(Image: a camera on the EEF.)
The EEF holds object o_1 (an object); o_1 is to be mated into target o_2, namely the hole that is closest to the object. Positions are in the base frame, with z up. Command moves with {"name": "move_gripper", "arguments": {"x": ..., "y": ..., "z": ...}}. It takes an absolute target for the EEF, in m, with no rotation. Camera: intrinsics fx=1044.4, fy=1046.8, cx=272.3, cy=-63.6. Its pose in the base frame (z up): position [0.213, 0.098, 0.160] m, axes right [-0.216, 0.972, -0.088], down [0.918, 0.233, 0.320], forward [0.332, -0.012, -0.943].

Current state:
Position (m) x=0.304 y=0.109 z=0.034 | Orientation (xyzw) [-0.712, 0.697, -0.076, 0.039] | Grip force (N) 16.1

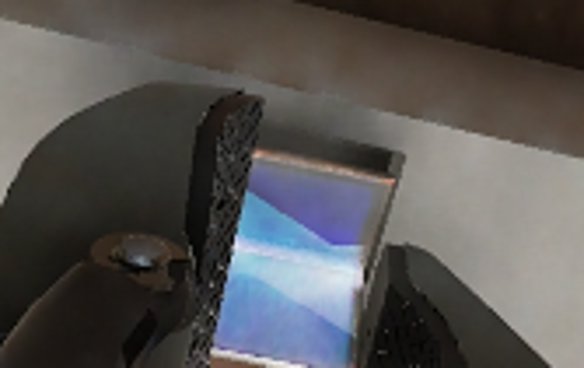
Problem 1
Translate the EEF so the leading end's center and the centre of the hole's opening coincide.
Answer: {"name": "move_gripper", "arguments": {"x": 0.304, "y": 0.109, "z": 0.031}}

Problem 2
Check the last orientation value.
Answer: [-0.712, 0.697, -0.076, 0.039]

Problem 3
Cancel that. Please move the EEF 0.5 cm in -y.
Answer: {"name": "move_gripper", "arguments": {"x": 0.304, "y": 0.104, "z": 0.034}}
